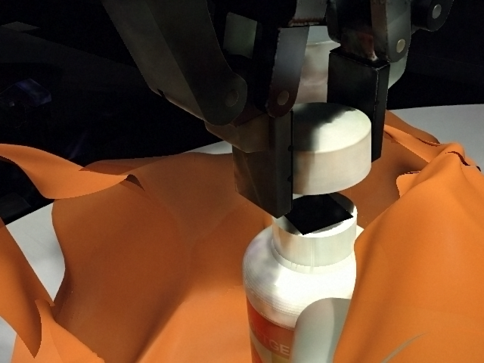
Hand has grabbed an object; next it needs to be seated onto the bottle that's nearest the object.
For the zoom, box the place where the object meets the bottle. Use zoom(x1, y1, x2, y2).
zoom(220, 70, 390, 240)
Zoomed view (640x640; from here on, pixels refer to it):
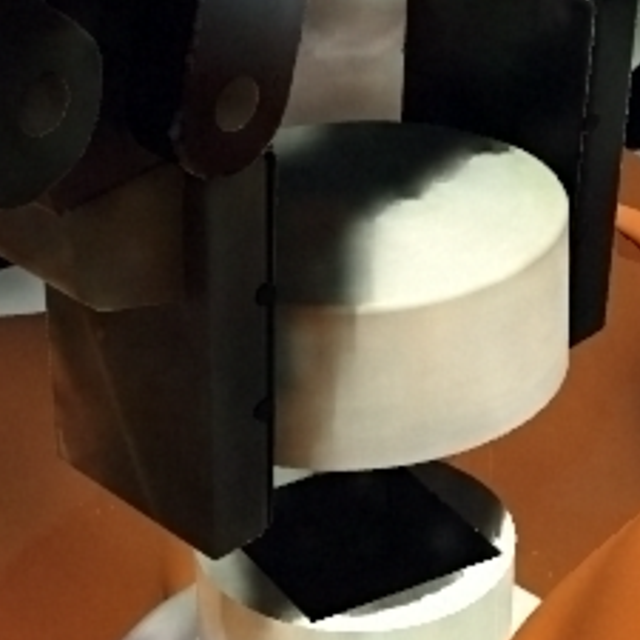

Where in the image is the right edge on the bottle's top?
(517, 533)

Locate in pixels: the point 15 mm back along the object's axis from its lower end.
(342, 208)

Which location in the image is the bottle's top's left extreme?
(192, 533)

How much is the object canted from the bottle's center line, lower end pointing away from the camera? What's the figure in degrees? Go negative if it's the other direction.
-2

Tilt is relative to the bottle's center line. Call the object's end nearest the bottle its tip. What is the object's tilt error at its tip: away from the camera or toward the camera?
The tip is off by 2° toward the camera.

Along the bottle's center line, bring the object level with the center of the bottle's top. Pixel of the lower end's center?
(351, 531)

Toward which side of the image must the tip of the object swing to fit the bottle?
Left

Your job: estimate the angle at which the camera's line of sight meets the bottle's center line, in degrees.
55 deg

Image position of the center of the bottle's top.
(353, 533)

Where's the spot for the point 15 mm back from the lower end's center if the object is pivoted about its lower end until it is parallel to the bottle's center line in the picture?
(349, 211)

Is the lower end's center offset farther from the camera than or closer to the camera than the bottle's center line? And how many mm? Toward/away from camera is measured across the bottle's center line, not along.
Farther, 0.3 mm

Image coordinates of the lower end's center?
(350, 358)
